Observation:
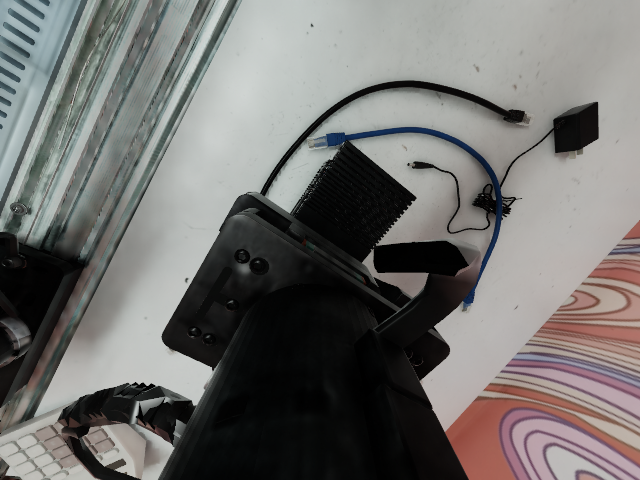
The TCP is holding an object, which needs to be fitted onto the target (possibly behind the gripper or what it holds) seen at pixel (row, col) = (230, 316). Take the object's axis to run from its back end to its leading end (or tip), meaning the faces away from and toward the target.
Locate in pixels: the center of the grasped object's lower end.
(323, 237)

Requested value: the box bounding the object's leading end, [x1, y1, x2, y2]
[253, 145, 402, 307]

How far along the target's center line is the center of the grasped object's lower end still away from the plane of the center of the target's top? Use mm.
Hard to tell at this size: about 34 to 57 mm. A closer look would help.

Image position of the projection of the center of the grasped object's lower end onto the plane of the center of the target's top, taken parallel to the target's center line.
(315, 227)

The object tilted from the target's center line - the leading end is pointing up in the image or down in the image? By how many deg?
Up, 2°

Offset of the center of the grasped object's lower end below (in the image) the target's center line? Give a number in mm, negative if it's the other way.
-3.8

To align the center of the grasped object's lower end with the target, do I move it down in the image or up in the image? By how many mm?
Down, 3.8 mm

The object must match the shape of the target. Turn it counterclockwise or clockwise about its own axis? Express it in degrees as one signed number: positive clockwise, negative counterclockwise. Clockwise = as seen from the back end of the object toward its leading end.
0

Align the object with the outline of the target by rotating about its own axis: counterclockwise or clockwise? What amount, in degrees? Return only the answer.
0°
